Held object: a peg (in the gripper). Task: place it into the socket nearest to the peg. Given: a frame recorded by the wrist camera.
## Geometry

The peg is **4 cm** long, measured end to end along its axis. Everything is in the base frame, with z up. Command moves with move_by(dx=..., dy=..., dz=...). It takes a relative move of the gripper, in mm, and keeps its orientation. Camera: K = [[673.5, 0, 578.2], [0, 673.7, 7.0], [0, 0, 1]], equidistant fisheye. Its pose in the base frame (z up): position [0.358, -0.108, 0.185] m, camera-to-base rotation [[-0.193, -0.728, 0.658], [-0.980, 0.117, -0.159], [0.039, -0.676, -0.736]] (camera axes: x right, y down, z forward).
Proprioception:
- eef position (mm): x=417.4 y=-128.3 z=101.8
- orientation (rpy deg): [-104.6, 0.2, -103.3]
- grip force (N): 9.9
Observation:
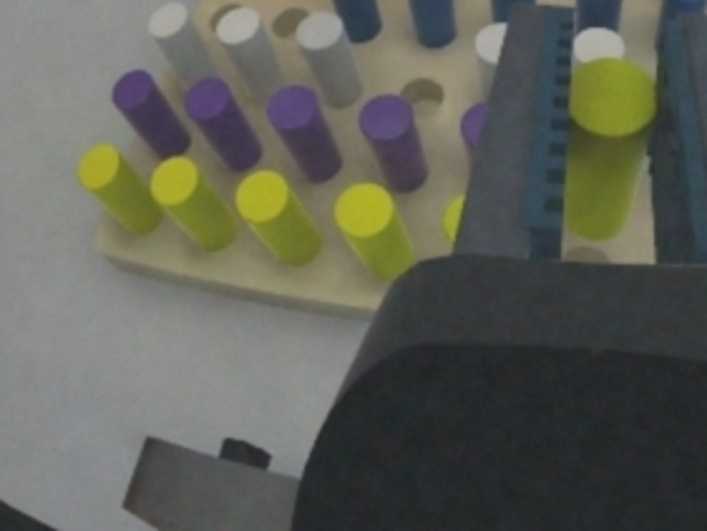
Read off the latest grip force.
9.9 N
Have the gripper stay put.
move_by(dx=0.0, dy=0.0, dz=0.0)
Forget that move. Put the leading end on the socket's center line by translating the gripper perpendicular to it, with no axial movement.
move_by(dx=3.9, dy=-1.4, dz=0.0)
